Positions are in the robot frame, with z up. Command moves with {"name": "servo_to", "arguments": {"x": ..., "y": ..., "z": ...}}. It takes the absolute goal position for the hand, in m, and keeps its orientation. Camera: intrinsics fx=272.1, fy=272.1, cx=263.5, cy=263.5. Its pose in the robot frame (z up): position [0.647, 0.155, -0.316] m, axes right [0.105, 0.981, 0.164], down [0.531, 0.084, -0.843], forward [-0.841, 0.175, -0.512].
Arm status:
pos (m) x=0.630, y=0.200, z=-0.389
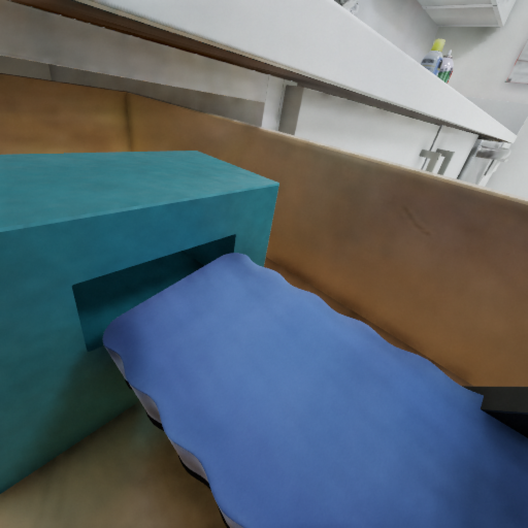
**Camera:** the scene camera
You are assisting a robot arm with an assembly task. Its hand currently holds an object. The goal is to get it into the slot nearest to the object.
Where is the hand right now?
x=0.630, y=0.200, z=-0.389
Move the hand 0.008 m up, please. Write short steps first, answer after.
Now at x=0.630, y=0.200, z=-0.389
Move by x=0.000, y=0.000, z=0.008
x: 0.630 + 0.000 = 0.630
y: 0.200 + 0.000 = 0.200
z: -0.389 + 0.008 = -0.381
Answer: {"name": "servo_to", "arguments": {"x": 0.630, "y": 0.200, "z": -0.381}}
